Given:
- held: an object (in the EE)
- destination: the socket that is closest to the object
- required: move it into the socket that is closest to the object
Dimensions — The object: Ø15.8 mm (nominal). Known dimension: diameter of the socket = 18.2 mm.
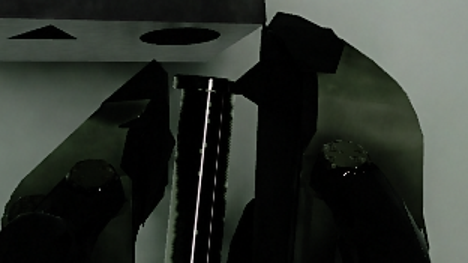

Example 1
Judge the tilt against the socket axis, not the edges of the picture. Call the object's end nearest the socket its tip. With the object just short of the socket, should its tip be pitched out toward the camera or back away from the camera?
Back away from the camera
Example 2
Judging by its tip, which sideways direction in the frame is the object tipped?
Right
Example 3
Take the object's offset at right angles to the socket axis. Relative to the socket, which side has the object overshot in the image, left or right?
Right
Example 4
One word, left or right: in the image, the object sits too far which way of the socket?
right
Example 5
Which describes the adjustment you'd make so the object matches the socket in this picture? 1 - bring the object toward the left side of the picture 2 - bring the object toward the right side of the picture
1
